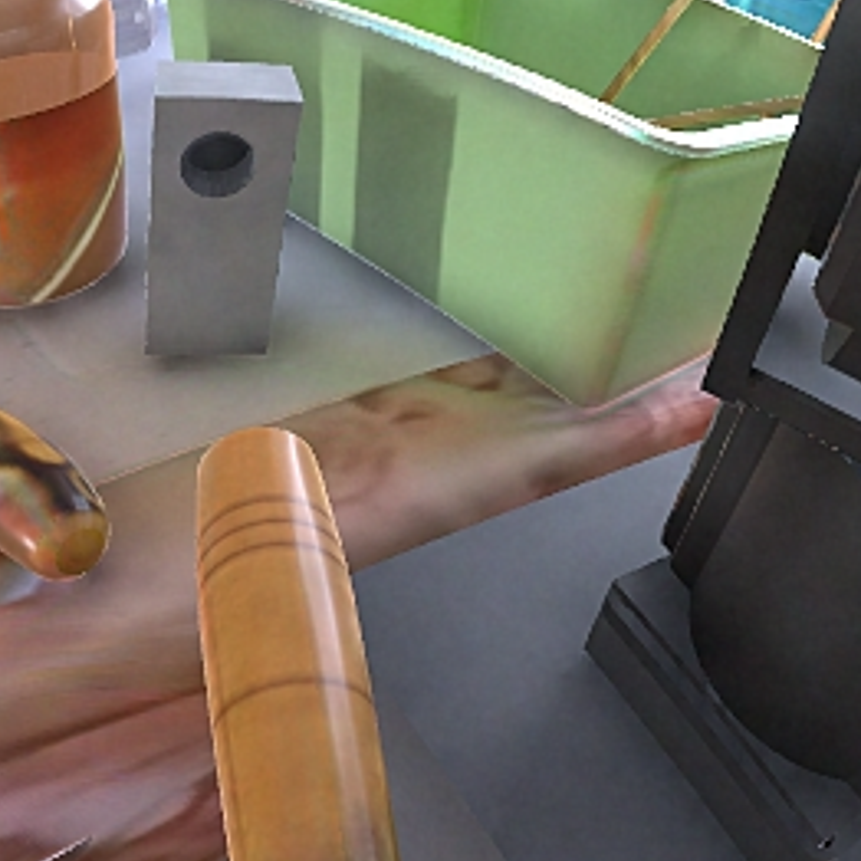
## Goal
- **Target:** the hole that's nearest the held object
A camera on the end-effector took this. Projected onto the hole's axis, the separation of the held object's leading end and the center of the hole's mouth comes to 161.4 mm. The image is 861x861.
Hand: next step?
Move the held object 0.0142 m away from the camera. Then slide it straight in.
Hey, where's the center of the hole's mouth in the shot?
(218, 165)
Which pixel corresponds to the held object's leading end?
(257, 473)
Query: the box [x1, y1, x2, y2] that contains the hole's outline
[179, 131, 256, 197]
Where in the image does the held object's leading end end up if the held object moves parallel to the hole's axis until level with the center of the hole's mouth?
(214, 126)
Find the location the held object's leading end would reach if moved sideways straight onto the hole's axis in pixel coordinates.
(262, 527)
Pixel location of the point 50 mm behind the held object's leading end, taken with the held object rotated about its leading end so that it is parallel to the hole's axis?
(291, 720)
